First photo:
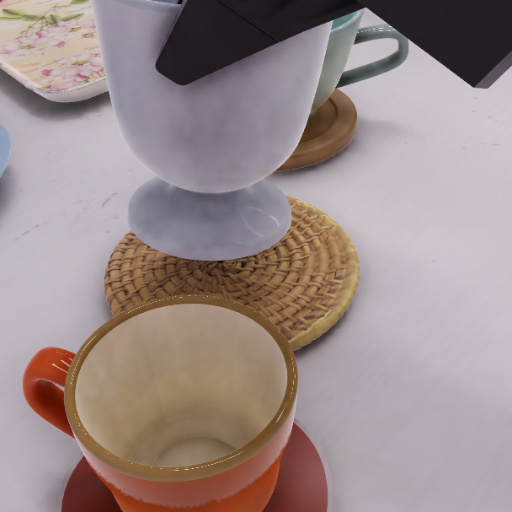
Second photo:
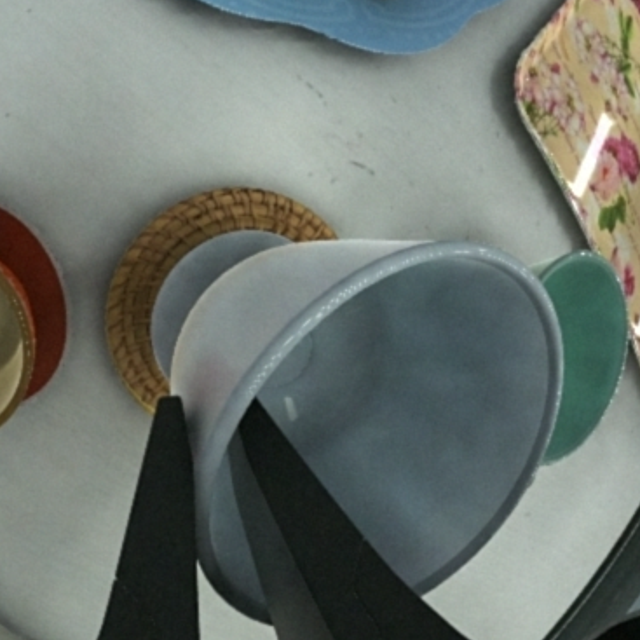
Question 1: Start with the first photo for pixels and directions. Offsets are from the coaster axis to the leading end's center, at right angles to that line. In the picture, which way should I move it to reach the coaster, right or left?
right
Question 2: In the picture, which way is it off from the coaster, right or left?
left
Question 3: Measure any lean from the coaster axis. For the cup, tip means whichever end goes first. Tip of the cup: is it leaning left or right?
Left.
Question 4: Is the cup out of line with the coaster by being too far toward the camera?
Yes
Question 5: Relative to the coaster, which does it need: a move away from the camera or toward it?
away
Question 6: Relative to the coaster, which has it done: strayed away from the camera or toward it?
toward
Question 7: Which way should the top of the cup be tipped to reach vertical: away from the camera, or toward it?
toward
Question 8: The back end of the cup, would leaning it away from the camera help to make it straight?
No
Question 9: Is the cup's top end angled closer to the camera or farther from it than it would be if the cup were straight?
It's angled farther from the camera.
